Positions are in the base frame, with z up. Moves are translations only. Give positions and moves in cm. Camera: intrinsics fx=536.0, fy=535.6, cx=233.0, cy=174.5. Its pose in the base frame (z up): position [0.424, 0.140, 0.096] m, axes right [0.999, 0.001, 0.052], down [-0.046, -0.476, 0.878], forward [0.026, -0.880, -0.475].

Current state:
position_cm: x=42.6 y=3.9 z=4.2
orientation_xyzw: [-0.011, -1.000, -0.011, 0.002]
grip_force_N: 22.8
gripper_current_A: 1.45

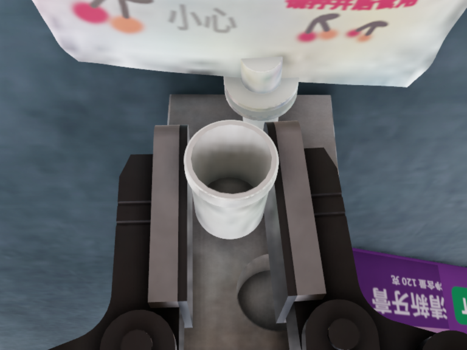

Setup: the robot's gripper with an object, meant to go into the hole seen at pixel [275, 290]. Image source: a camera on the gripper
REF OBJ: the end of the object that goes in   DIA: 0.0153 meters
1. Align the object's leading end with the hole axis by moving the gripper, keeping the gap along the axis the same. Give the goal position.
x=43.6 y=3.9 z=5.4
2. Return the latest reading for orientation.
[-0.011, -1.000, -0.011, 0.002]
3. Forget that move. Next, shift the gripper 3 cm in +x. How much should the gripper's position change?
x=3.0 y=0.0 z=0.0
